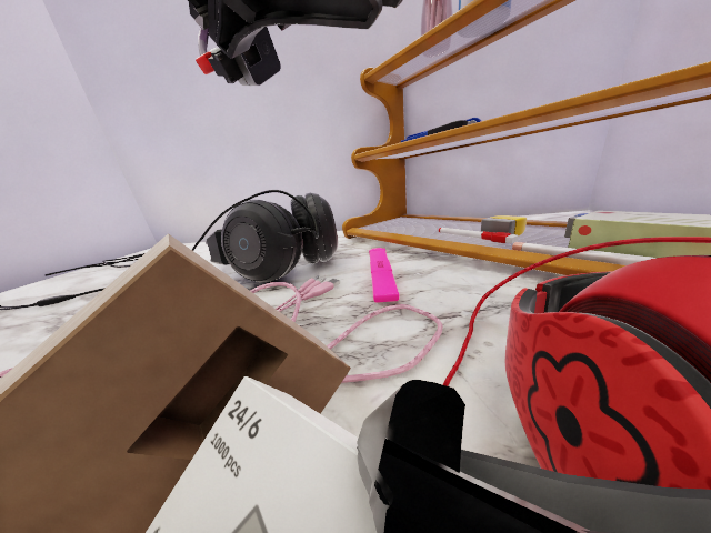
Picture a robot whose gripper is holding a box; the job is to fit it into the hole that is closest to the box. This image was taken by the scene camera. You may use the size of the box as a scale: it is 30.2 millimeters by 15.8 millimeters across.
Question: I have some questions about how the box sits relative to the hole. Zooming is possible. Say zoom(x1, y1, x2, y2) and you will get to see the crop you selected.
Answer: zoom(50, 233, 350, 533)
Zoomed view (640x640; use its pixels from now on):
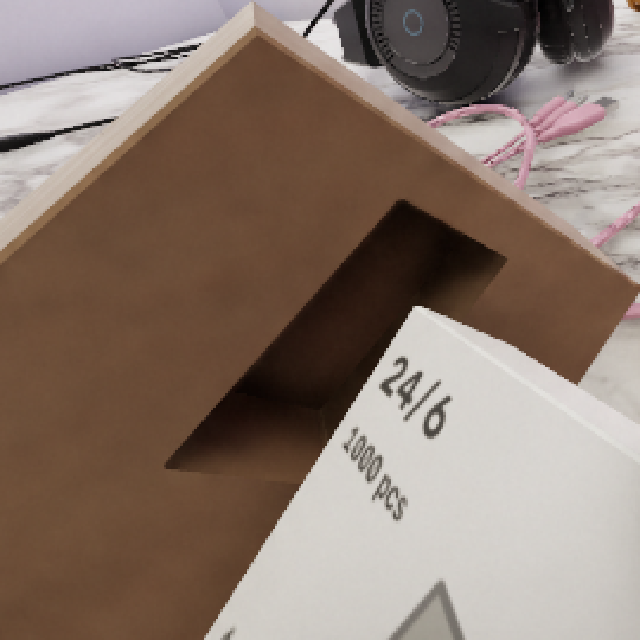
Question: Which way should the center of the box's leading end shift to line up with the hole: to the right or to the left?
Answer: Right
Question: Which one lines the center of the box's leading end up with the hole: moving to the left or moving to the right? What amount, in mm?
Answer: Right, 1.6 mm
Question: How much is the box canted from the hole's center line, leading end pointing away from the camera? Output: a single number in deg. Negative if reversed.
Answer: 10
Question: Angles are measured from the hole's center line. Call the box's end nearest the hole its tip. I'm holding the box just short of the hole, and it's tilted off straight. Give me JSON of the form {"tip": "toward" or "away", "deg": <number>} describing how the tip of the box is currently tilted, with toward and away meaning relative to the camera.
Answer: {"tip": "away", "deg": 10}
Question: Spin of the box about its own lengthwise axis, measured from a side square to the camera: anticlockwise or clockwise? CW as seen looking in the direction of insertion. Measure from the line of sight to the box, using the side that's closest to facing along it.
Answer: Anticlockwise
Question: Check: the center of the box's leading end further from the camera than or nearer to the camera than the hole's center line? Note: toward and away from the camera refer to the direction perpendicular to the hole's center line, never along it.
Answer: Further
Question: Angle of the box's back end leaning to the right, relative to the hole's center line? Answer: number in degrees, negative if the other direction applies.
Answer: 12
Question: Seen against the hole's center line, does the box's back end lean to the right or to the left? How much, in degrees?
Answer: Right, 12°
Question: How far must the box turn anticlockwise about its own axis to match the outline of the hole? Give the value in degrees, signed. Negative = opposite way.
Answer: 1
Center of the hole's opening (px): (365, 345)
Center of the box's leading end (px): (382, 473)
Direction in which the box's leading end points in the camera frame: [-0.77, 0.00, 0.64]
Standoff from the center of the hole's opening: 15.1 mm
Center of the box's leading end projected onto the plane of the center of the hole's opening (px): (357, 375)
